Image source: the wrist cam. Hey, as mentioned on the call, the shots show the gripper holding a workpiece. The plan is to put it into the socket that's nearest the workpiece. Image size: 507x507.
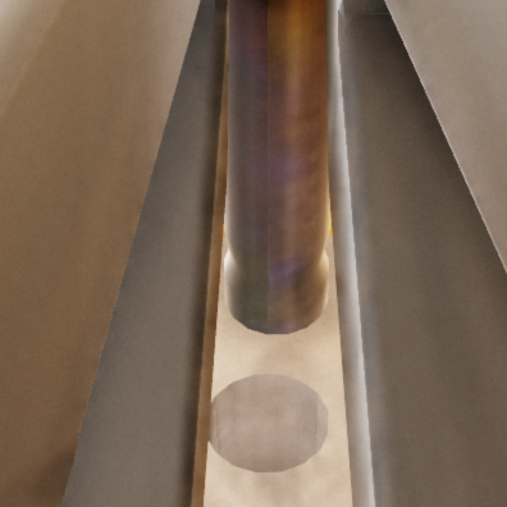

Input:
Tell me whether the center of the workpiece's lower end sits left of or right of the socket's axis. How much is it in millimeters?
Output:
Right, 1 mm
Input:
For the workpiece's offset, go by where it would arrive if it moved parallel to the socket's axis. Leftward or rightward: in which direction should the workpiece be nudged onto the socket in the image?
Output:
Leftward
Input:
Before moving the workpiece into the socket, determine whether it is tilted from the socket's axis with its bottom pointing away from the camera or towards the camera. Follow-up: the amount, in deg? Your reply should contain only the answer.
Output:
Away, 3°
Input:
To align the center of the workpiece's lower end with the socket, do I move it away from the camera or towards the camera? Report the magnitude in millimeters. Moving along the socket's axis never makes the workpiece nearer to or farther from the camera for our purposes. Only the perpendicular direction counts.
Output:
Towards, 7 mm
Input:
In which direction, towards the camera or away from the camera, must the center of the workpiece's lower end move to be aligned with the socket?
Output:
Towards
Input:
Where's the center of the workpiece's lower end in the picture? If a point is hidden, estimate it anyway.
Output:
(276, 300)
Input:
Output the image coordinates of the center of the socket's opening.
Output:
(267, 422)
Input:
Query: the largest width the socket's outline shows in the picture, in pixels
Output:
125 px
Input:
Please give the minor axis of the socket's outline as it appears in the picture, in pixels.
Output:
98 px
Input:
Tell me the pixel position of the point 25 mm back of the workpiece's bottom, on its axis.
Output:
(277, 37)
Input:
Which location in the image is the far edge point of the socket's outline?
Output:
(267, 373)
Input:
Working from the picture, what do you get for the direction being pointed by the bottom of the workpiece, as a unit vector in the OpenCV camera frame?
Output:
[-0.10, 0.62, 0.78]
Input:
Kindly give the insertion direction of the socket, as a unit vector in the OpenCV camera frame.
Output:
[-0.09, 0.66, 0.75]
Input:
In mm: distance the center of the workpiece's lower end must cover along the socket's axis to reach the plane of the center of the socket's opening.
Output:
5 mm
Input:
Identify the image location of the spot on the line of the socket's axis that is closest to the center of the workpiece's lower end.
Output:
(267, 375)
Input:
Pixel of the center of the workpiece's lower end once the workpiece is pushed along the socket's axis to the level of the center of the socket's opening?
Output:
(276, 347)
